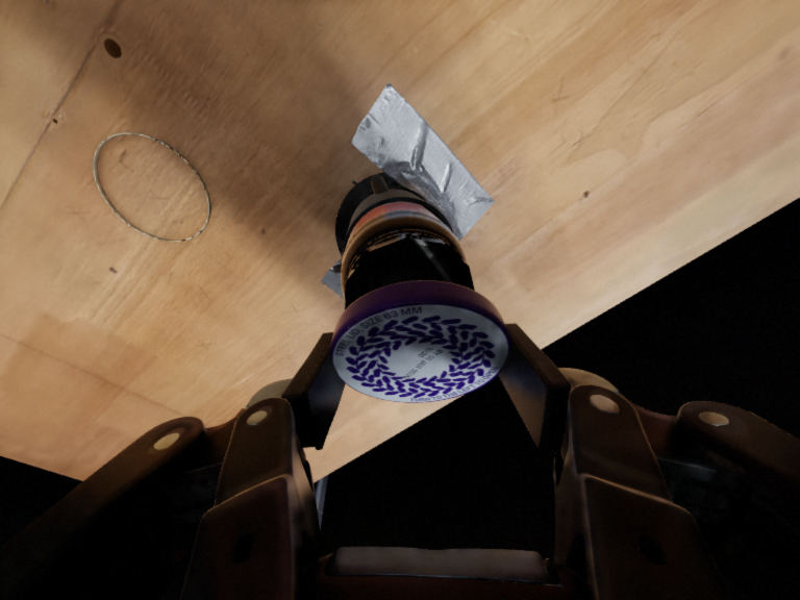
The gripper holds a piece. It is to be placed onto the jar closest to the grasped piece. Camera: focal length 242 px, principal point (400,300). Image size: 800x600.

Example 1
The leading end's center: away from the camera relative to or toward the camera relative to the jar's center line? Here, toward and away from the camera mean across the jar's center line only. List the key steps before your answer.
Leading end at (418,343), jar at (411,303)
Gap along the axis ≈ 18.6 mm
Pushed straight on, it lands at (412,318)
Its miss has a component of 14.5 px away from the camera
Scale that way ≈ 1.86 px/mm
Offset = 14.5 / 1.86 = 7.8 mm
Answer: Away
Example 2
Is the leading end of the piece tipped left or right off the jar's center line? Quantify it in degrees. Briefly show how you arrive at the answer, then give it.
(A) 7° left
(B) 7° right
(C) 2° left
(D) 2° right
Leading end at (418,343)
10 mm back along its center line: (419,365)
If it were straight, that would be at (422,360)
The difference has a component of 3.4 px left
At about 2.73 px/mm, that's 3.4 / 2.73 = 1.2 mm
Its rear end leans asin(1.2 / 10) = 7° that way, so its leading end points right
Answer: B
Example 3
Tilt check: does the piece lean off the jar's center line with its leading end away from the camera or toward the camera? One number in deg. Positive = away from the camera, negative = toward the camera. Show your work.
If it were straight, the piece would be seen about 39° from end-on
It's seen about 54° from end-on
Its rear end leans 54 - 39 = 15° away from the camera, so its leading end points toward the camera
Answer: -15
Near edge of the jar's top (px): (395,240)
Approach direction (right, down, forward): [-0.08, -0.47, 0.88]
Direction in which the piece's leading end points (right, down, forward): [-0.02, -0.69, 0.72]
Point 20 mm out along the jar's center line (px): (417,329)
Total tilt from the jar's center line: 16°
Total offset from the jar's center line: 7.9 mm
